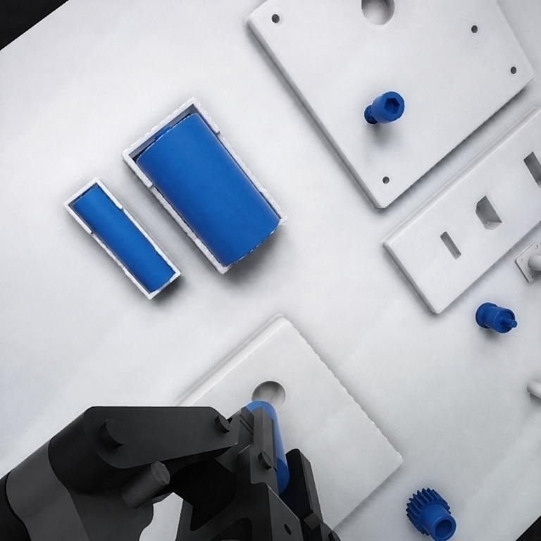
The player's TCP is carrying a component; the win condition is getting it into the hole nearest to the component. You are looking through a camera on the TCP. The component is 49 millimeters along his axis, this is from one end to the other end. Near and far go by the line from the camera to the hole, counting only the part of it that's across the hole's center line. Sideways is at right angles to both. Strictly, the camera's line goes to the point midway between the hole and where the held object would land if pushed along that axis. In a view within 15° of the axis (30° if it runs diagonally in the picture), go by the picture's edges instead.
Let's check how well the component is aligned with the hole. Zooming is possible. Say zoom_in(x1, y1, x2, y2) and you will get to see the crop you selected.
zoom_in(160, 340, 290, 470)
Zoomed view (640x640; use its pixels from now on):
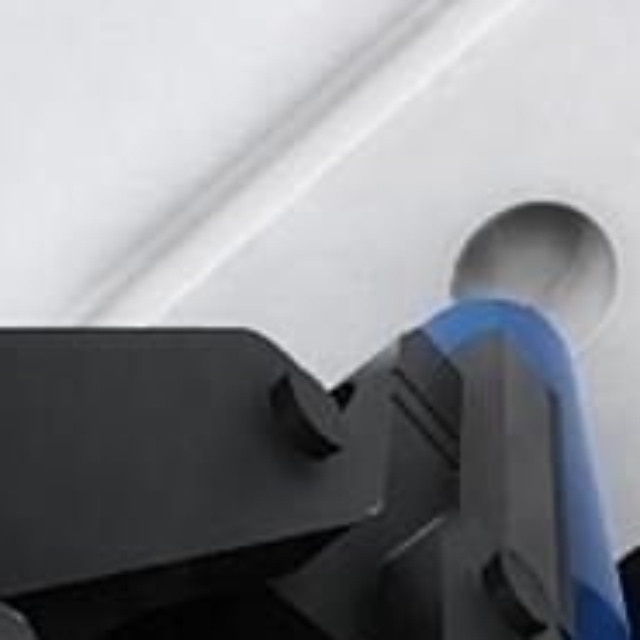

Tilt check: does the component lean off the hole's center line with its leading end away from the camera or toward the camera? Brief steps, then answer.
Leading end at (485, 382)
10 mm back along its center line: (491, 431)
If it were straight, that would be at (510, 433)
The difference has a component of 11.2 px toward the camera
At about 10.69 px/mm, that's 11.2 / 10.69 = 1.0 mm
Its rear end leans asin(1.0 / 10) = 6° that way, so its leading end points away from the camera
Answer: Away

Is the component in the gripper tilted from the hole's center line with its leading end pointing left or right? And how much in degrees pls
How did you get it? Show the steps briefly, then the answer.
Leading end at (485, 382)
10 mm back along its center line: (491, 431)
If it were straight, that would be at (510, 433)
The difference has a component of 16.1 px left
At about 11.93 px/mm, that's 16.1 / 11.93 = 1.3 mm
Its rear end leans asin(1.3 / 10) = 7° that way, so its leading end points right
Answer: Right, 7 degrees
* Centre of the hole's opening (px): (535, 284)
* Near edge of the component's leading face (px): (444, 306)
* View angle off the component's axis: 23 degrees
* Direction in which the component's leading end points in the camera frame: [-0.07, -0.10, 0.99]
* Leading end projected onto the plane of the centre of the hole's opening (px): (442, 295)
